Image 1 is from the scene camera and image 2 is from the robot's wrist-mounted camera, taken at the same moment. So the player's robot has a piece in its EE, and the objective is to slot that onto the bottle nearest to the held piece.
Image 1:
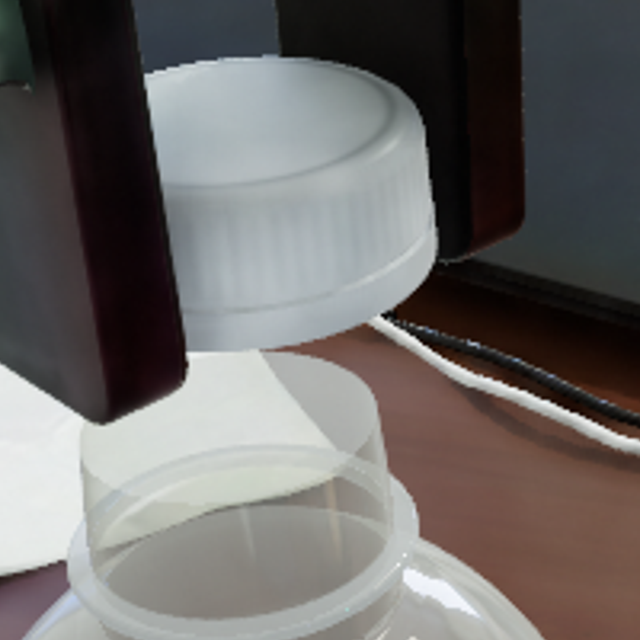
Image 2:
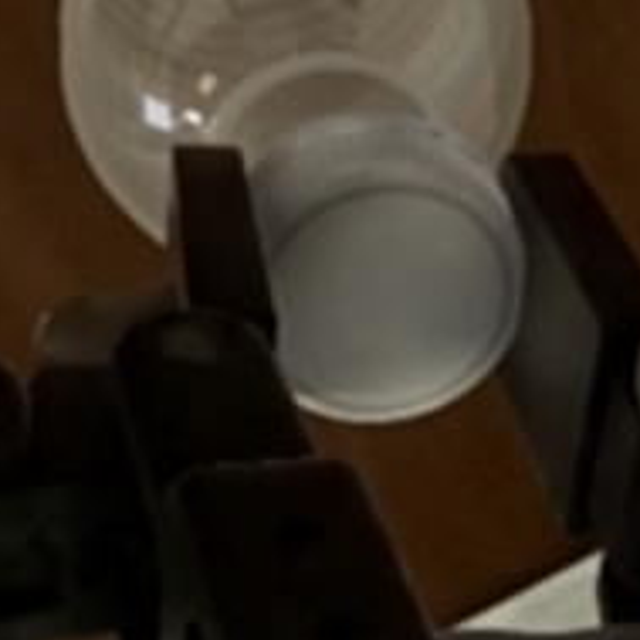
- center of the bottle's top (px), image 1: [228, 422]
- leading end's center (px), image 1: [249, 261]
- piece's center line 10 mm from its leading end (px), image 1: [235, 141]
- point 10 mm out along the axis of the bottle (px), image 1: [214, 314]
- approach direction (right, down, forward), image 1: [0.07, 0.90, 0.43]
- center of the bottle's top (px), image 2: [340, 217]
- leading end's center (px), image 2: [367, 244]
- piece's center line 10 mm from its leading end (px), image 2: [382, 293]
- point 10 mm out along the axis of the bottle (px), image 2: [352, 263]
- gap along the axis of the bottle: 16.6 mm
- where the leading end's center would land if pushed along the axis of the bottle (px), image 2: [346, 168]
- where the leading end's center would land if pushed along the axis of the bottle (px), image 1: [271, 447]
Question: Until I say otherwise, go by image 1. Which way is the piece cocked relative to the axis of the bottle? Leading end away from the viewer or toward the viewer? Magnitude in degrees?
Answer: away, 1°
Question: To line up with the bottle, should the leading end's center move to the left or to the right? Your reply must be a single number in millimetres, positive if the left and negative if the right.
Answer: 3.2
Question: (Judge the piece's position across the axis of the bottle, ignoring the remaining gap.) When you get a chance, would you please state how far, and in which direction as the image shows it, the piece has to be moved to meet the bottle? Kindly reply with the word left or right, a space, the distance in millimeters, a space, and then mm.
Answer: left 3.2 mm
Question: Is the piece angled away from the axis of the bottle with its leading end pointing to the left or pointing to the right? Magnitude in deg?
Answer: 0°
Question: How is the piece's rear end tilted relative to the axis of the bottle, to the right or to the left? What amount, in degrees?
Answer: 0°
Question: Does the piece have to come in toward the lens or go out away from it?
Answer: out
